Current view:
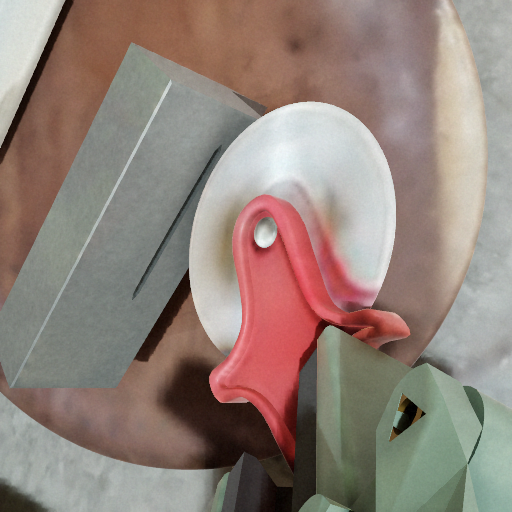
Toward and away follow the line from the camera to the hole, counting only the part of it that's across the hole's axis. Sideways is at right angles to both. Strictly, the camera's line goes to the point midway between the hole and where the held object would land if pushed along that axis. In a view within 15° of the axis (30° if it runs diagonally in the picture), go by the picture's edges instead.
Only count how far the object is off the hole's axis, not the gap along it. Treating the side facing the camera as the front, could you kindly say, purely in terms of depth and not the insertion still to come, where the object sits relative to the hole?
In front of it
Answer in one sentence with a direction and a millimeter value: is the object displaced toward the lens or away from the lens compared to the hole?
It is displaced 11.7 mm toward the lens.
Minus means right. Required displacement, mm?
22.1 mm
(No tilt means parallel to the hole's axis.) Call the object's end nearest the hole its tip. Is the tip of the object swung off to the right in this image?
Yes.
